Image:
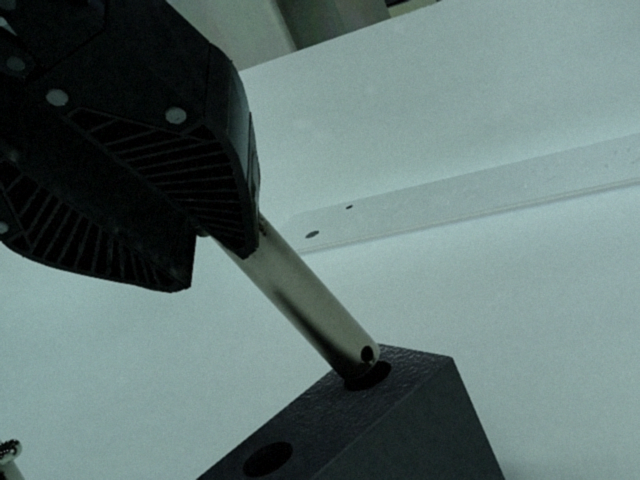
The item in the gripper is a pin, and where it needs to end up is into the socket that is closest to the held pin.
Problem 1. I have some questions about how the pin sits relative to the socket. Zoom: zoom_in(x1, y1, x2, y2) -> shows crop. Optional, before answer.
zoom_in(200, 210, 460, 470)
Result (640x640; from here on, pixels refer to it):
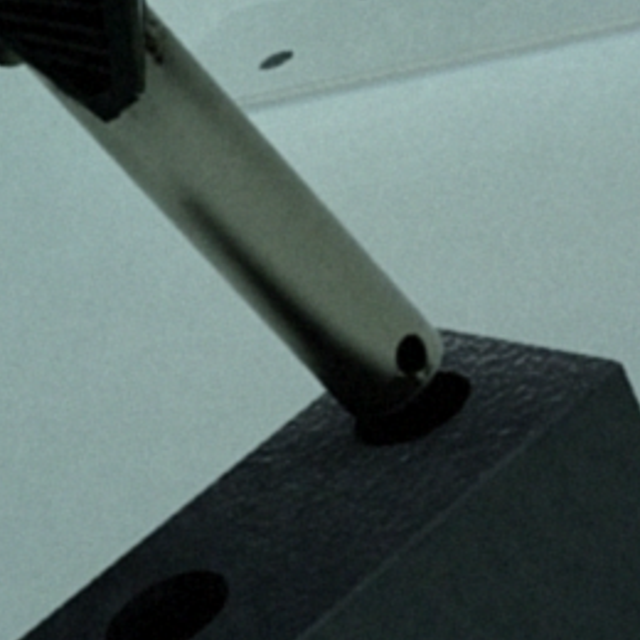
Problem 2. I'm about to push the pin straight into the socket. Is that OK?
No. Swing the pin's rear end 15° right and 7° away from the camera, pivoting on its bottom. Then slide it straight in.
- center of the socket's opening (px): [412, 408]
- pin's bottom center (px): [396, 375]
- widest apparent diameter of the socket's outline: 127 px
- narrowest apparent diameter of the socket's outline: 57 px
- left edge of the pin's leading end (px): [349, 412]
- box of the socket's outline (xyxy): [353, 372, 471, 446]
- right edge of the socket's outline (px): [469, 381]
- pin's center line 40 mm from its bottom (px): [179, 137]
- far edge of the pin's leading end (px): [381, 347]
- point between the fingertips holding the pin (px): [91, 36]
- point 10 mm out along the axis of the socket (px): [378, 336]
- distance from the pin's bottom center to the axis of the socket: 0.0 mm
